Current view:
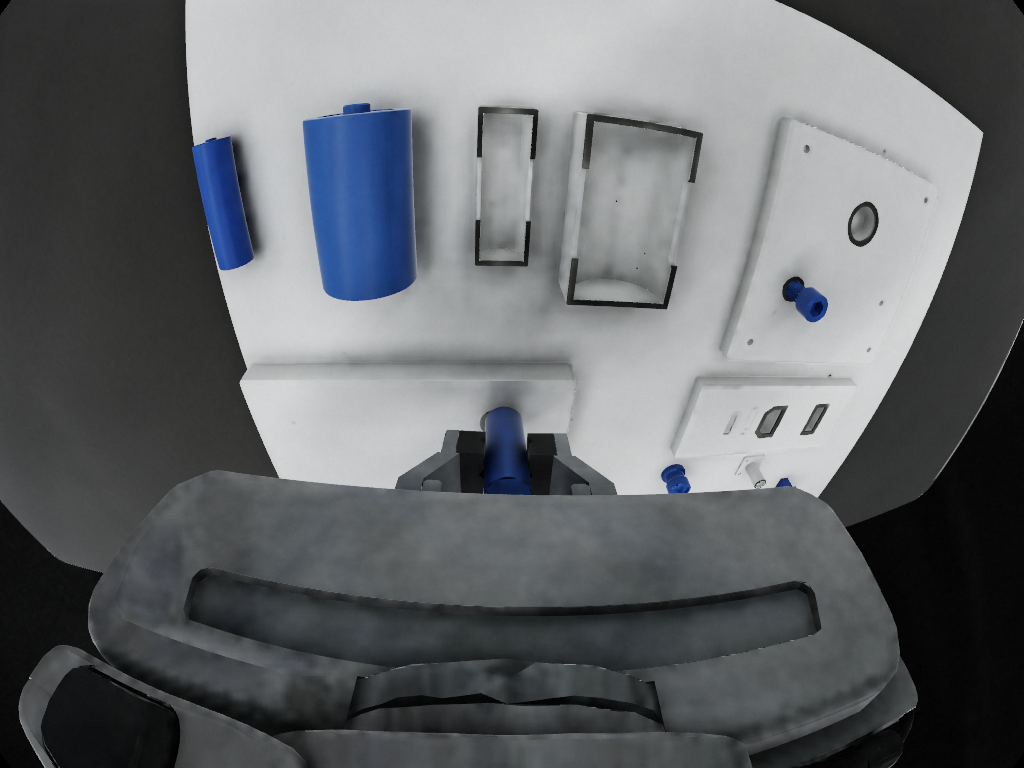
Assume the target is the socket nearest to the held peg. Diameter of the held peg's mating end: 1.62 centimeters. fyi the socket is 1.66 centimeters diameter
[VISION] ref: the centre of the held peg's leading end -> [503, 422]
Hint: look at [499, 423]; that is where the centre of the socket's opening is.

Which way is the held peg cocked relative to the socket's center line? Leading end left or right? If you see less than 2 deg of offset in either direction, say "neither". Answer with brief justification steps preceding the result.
Leading end at [503, 422]
30 mm back along its center line: [505, 463]
If it were straight, that would be at [507, 476]
The difference has a component of 0.9 px left
At about 2.67 px/mm, that's 0.9 / 2.67 = 0.3 mm
Its tail end leans asin(0.3 / 30) = 1° that way, so its leading end points right
Answer: neither
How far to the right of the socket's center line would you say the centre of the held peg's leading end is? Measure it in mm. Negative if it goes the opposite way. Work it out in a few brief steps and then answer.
Leading end at [503, 422], socket at [499, 423]
Gap along the axis ≈ 4.0 mm
Pushed straight in, it lands at [503, 416]
Its miss has a component of 4.8 px right
Scale that way ≈ 2.28 px/mm
Offset = 4.8 / 2.28 = 2.1 mm
Answer: 2.1
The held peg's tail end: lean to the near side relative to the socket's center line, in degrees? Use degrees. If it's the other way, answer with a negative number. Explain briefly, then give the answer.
If it were straight, the held peg would be seen about 43° from end-on
It's seen about 30° from end-on
Its tail end leans 43 - 30 = 13° to the near side, so its leading end points to the far side
Answer: 13
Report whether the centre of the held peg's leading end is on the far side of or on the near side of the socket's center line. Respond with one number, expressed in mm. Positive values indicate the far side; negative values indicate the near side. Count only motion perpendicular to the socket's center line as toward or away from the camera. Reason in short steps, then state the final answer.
Leading end at [503, 422], socket at [499, 423]
Gap along the axis ≈ 4.0 mm
Pushed straight in, it lands at [503, 416]
Its miss has a component of 6.7 px to the near side
Scale that way ≈ 1.68 px/mm
Offset = 6.7 / 1.68 = 4.0 mm
Answer: -4.0
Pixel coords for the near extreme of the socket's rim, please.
[498, 409]
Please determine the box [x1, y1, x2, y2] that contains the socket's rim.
[480, 409, 517, 437]
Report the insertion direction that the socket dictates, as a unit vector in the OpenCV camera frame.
[-0.06, -0.61, 0.79]
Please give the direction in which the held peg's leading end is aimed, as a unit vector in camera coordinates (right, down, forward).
[-0.04, -0.42, 0.91]
